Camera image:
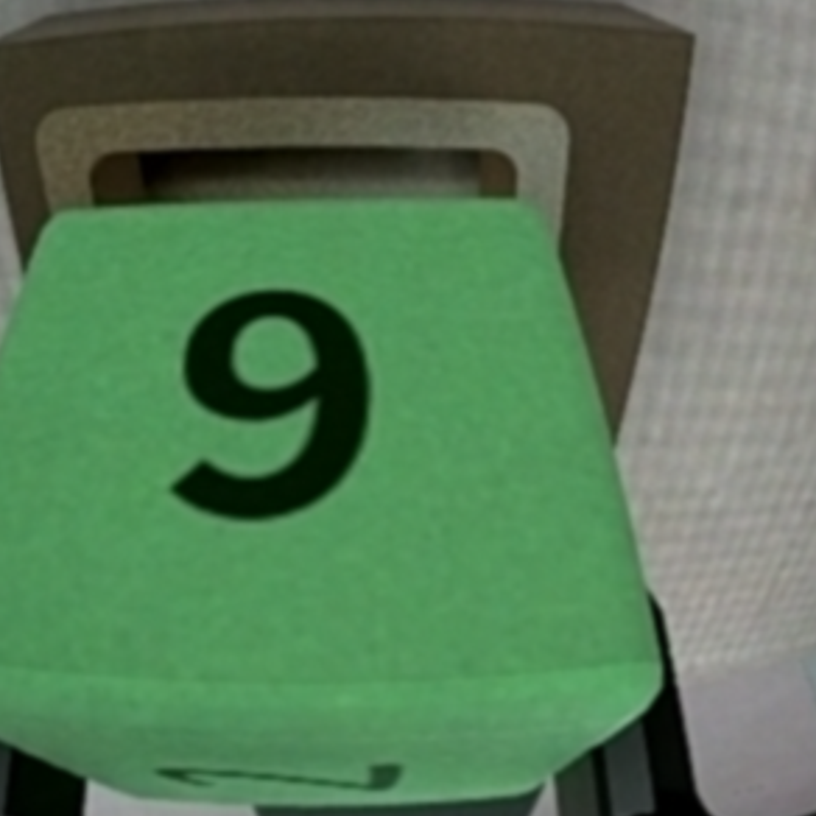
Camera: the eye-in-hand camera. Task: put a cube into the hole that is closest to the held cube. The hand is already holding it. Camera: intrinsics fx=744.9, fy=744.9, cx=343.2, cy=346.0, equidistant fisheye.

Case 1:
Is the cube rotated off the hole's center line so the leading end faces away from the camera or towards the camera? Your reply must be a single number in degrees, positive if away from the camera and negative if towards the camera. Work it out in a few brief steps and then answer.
If it were straight, the cube would be seen about 34° from end-on
It's seen about 50° from end-on
Its tail end leans 50 - 34 = 16° away from the camera, so its leading end points towards the camera
Final answer: -16

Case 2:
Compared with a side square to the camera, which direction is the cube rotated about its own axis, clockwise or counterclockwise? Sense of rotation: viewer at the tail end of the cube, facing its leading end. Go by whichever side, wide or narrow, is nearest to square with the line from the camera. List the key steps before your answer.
Across its leading end, its midline runs from (107, 358) to (516, 345)
Square to the camera, that would run from (104, 347) to (513, 356)
So it's rolled about 5° counterclockwise
Final answer: Counterclockwise

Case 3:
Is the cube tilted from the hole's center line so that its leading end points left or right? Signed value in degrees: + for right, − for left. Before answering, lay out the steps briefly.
Leading end at (308, 352)
50 mm back along its center line: (304, 632)
If it were straight, that would be at (301, 582)
The difference has a component of 4.5 px right
At about 7.8 px/mm, that's 4.5 / 7.8 = 0.6 mm
Its tail end leans asin(0.6 / 50) = 1° that way, so its leading end points left
Final answer: -1

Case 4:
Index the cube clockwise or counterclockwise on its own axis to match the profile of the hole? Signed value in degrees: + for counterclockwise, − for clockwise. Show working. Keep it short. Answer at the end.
Across its leading end, its midline runs from (107, 358) to (516, 345)
Matched to the hole, that would run from (106, 355) to (515, 348)
So it's rolled about 1° counterclockwise
Final answer: -1

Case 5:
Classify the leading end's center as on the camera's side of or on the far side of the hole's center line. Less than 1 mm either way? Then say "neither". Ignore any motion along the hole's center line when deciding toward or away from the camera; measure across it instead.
Camera's side

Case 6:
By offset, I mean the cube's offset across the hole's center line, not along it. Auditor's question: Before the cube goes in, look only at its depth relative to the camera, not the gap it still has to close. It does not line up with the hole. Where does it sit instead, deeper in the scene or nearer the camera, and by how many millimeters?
Nearer the camera, 5.5 mm

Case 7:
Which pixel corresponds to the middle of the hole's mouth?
(311, 328)

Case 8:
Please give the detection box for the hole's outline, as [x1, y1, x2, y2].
[86, 142, 527, 472]

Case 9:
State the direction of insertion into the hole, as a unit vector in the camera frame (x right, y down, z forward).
[-0.02, -0.55, 0.83]

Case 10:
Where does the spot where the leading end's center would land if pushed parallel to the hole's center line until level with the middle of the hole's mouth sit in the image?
(310, 304)
